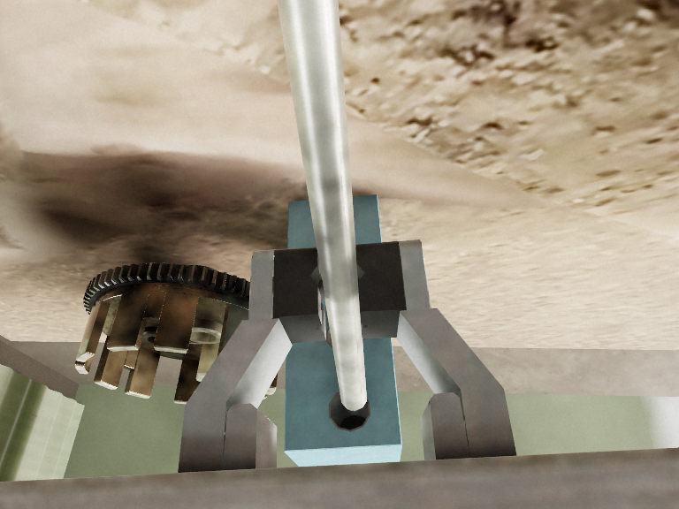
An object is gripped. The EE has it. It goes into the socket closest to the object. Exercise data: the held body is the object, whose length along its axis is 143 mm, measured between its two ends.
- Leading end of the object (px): (354, 398)
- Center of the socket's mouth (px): (349, 409)
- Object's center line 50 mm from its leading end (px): (344, 314)
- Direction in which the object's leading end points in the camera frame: [0.07, 0.66, 0.75]

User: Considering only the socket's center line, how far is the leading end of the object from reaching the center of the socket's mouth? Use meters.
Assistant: Hard to tell when looking along the axis: roughly 0.0000 to 0.0190 m. A look from the side would help.
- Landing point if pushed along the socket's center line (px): (356, 409)
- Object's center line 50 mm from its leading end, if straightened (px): (343, 345)

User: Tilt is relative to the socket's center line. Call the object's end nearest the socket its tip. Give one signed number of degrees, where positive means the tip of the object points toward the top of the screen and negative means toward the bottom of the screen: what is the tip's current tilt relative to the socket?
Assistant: -10.1
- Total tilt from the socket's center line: 10.1°
